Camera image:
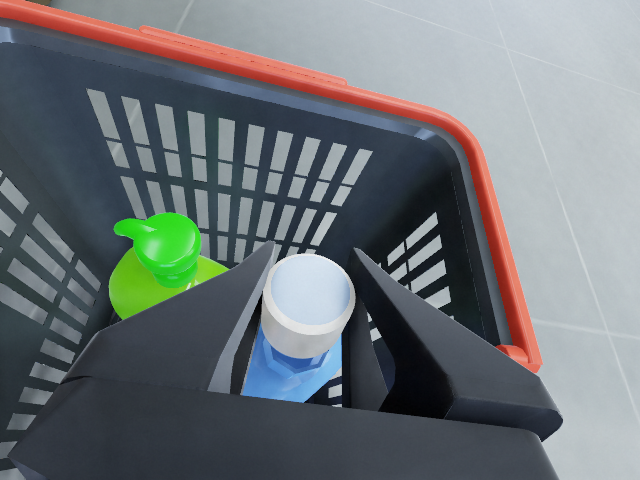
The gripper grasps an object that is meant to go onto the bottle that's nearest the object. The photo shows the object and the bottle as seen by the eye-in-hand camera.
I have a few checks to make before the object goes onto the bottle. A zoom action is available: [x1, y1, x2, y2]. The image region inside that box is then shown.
[220, 260, 370, 410]
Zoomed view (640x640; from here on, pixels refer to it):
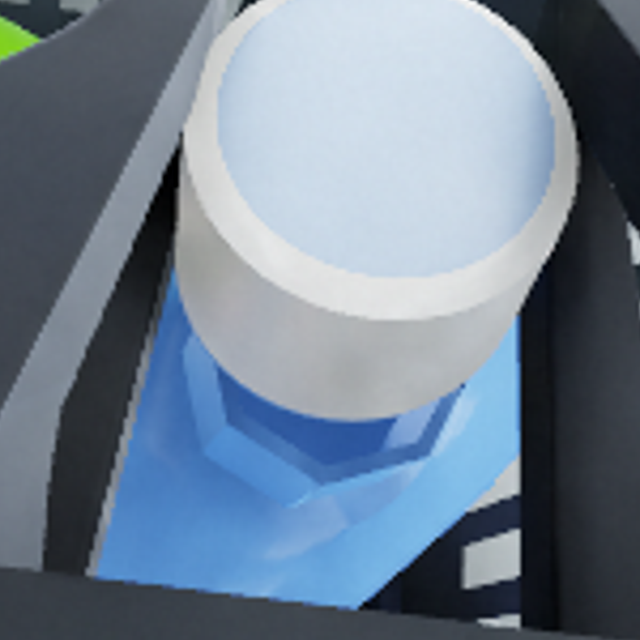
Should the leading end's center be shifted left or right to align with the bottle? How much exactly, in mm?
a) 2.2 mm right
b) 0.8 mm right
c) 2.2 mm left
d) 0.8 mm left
b
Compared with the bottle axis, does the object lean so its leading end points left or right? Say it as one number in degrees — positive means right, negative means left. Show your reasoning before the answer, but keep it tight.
Leading end at (349, 251)
20 mm back along its center line: (385, 129)
If it were straight, that would be at (406, 182)
The difference has a component of 20.0 px left
At about 13.2 px/mm, that's 20.0 / 13.2 = 1.5 mm
Its back end leans asin(1.5 / 20) = 4° that way, so its leading end points right
Answer: 4
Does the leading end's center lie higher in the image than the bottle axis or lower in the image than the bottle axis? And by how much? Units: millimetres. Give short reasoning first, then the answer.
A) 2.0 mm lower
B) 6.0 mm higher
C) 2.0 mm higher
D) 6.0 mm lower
Leading end at (349, 251), bottle at (343, 336)
Gap along the axis ≈ 5.2 mm
Pushed straight on, it lands at (337, 266)
Its miss has a component of 68.9 px up in the image
Scale that way ≈ 11.55 px/mm
Offset = 68.9 / 11.55 = 6.0 mm
Answer: B
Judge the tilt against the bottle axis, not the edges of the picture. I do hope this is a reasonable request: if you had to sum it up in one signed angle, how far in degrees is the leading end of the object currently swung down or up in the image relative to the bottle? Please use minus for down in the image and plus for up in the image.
-12°
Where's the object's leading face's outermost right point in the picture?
(518, 257)
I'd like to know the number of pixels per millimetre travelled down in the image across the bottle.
11.8
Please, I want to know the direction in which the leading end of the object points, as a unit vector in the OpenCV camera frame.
[-0.18, 0.64, 0.75]
